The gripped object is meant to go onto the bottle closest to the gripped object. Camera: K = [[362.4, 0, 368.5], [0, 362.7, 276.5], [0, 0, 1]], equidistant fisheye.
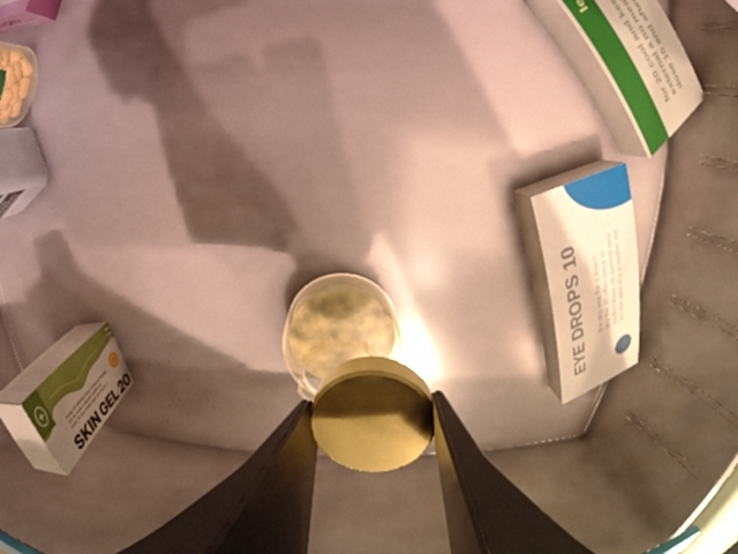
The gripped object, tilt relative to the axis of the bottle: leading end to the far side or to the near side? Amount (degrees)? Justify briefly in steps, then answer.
If it were straight, the gripped object would be seen about 41° from end-on
It's seen about 33° from end-on
Its tail end leans 41 - 33 = 8° to the near side, so its leading end points to the far side
Answer: far side, 8°
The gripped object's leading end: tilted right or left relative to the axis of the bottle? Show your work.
Leading end at [373, 409]
10 mm back along its center line: [372, 427]
If it were straight, that would be at [376, 431]
The difference has a component of 3.9 px left
At about 3.49 px/mm, that's 3.9 / 3.49 = 1.1 mm
Its tail end leans asin(1.1 / 10) = 6° that way, so its leading end points right
Answer: right
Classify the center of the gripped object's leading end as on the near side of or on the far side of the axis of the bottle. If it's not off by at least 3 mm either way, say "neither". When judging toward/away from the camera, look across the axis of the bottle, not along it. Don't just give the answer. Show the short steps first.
Leading end at [373, 409], bottle at [342, 384]
Gap along the axis ≈ 12.0 mm
Pushed straight on, it lands at [370, 386]
Its miss has a component of 4.1 px to the far side
Scale that way ≈ 2.36 px/mm
Offset = 4.1 / 2.36 = 1.7 mm
Answer: neither
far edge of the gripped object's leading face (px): [374, 454]
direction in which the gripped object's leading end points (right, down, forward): [0.05, -0.21, 0.98]
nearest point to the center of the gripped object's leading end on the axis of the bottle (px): [343, 406]
